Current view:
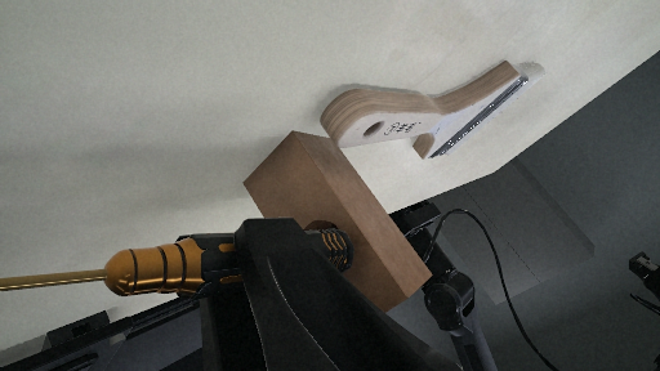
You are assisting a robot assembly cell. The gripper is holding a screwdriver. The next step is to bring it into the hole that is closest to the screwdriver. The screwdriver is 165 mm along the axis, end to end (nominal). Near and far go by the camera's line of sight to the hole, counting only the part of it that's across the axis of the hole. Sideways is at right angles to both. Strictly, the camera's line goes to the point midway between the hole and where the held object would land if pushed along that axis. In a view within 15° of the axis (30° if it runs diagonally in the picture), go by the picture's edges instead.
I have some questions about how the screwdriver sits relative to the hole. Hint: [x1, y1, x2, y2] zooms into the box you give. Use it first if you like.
[170, 120, 420, 370]
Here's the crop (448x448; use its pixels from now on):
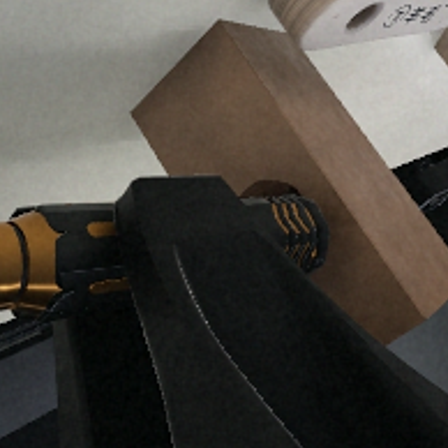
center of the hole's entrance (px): (272, 227)
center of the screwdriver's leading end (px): (298, 236)
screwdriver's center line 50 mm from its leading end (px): (114, 254)
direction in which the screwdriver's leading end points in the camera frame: [0.66, 0.07, 0.75]
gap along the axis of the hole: 4.7 mm
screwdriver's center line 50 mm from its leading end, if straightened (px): (158, 288)
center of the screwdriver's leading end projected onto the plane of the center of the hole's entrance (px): (308, 233)
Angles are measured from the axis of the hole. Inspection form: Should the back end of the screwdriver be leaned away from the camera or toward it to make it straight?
The back end should be leaned 10.1° toward the camera.
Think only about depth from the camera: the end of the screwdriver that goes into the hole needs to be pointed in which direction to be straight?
Away from the camera
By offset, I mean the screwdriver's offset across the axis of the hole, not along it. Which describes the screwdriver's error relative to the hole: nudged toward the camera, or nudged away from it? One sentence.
It's nudged toward the camera.
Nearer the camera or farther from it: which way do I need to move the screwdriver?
Farther from it.
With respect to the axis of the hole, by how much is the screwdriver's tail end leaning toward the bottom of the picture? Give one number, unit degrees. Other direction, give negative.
-9.1
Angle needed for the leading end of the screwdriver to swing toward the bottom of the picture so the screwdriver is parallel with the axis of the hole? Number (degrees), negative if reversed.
-9.1
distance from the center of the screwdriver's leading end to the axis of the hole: 9.9 mm
